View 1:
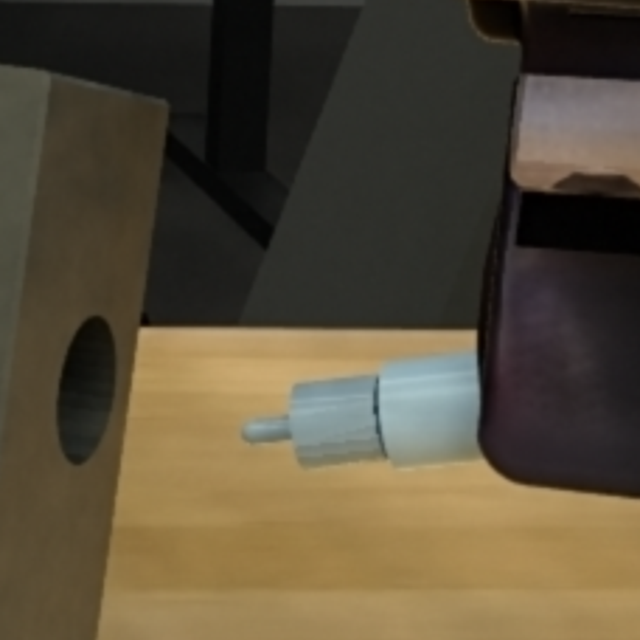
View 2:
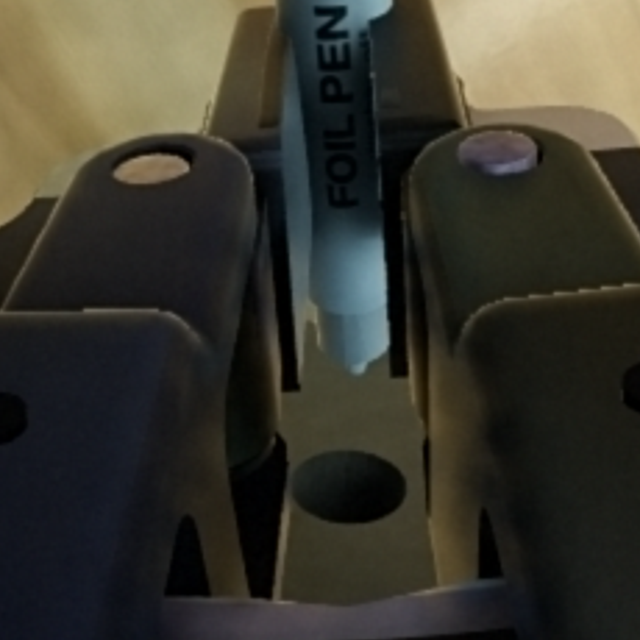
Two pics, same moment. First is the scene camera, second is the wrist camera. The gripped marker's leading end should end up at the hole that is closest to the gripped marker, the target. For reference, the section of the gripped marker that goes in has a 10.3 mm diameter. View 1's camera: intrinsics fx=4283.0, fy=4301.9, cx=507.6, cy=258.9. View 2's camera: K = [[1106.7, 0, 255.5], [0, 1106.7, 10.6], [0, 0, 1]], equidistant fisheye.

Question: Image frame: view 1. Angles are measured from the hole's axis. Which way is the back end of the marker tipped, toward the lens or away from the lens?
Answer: Away from the lens
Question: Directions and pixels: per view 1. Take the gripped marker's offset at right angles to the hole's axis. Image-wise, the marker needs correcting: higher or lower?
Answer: Higher
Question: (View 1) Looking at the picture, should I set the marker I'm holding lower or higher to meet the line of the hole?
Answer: higher
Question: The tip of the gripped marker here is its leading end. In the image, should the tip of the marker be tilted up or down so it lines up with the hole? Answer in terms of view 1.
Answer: up
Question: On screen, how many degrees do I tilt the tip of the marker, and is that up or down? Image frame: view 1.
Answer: 14°, up
